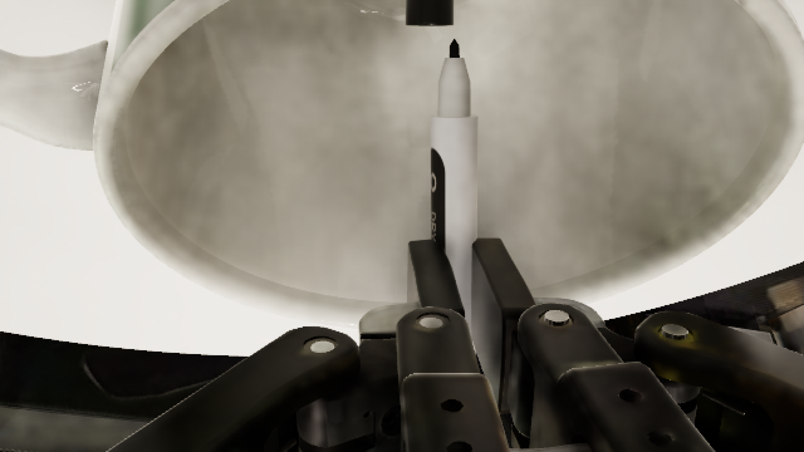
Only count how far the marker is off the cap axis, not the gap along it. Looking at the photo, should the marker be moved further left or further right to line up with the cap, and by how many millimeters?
Further left, 5.2 mm
